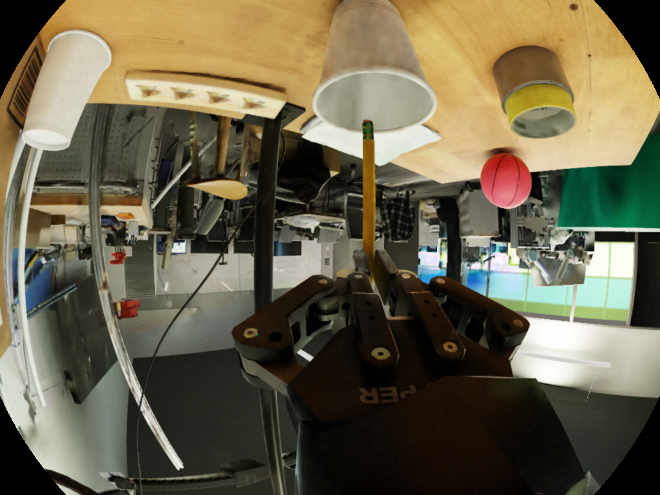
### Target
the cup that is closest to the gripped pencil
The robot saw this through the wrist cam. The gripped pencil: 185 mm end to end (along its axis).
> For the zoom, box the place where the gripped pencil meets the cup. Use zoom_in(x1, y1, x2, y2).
zoom_in(280, 0, 500, 220)
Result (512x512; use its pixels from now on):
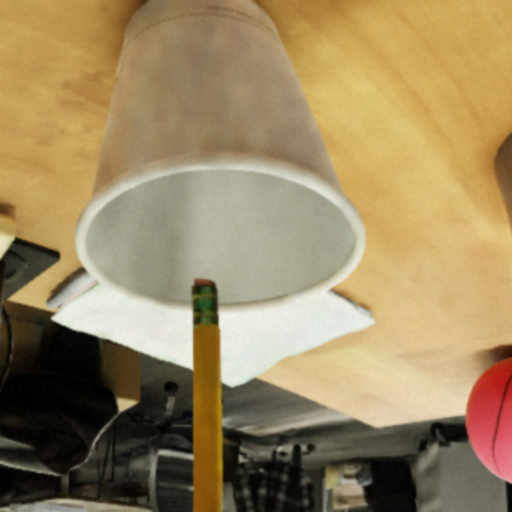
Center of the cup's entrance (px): (220, 253)
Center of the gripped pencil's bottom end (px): (204, 279)
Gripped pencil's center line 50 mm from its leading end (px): (207, 420)
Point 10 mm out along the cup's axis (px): (222, 280)
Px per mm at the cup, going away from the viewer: 1.6
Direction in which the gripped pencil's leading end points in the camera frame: [0.02, -1.00, 0.01]
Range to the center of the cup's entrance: 18.6 cm
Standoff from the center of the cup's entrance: 0.01 cm
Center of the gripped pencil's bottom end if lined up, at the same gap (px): (220, 253)
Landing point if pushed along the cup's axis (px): (204, 279)

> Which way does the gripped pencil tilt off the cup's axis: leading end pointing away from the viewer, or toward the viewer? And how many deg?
Away, 1°

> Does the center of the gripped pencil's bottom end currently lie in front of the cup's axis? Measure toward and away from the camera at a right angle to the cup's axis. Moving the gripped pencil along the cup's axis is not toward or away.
No

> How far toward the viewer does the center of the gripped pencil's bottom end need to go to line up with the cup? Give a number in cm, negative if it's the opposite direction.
1.70

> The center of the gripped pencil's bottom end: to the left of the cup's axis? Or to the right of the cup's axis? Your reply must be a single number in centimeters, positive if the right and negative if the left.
-0.56

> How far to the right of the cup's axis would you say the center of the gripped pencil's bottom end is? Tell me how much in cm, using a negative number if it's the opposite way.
-0.56

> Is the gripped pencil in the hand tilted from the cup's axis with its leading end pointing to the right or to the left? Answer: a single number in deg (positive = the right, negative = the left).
0
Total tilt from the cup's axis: 1°
